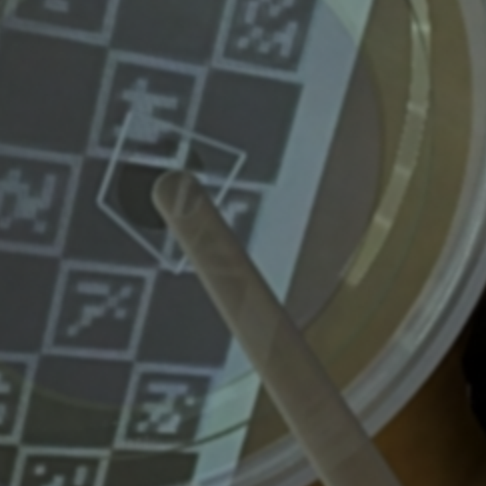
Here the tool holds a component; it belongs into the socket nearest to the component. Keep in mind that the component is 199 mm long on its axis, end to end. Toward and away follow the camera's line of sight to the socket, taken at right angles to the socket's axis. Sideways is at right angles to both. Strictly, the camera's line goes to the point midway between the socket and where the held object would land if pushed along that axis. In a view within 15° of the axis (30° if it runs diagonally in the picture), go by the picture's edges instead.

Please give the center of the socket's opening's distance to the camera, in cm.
22.9 cm

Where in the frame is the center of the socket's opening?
[175, 192]

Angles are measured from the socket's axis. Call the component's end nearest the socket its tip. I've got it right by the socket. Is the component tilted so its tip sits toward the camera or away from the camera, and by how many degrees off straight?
Tip away from the camera, 8°

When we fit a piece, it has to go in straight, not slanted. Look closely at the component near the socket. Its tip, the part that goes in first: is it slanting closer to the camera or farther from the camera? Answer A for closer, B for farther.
B

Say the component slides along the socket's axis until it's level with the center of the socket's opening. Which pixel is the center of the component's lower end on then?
[175, 191]

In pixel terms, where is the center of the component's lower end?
[178, 193]

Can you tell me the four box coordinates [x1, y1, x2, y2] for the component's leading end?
[152, 168, 203, 218]

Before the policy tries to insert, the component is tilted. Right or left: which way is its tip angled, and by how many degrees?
Right, 5 degrees

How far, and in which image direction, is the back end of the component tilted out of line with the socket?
5° to the left
